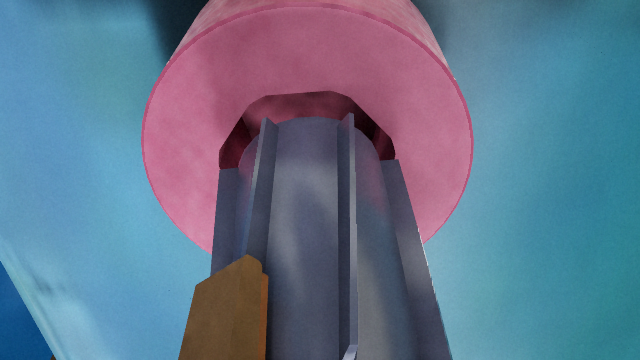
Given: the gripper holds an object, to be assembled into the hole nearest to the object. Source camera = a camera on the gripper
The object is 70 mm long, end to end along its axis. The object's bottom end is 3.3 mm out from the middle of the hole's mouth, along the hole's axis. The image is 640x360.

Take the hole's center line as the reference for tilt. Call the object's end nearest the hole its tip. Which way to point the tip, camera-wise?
Away from the camera.
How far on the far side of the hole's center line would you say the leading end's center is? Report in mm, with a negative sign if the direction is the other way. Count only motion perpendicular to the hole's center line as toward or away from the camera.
-1
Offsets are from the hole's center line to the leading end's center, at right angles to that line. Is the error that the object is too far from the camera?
No
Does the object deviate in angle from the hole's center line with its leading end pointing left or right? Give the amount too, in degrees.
Left, 5°
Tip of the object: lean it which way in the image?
Right
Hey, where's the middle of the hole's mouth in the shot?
(307, 168)
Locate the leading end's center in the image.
(309, 173)
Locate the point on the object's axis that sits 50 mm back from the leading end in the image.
(324, 334)
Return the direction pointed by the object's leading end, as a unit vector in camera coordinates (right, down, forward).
[-0.08, -0.69, 0.72]
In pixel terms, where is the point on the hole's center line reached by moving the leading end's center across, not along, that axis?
(307, 175)
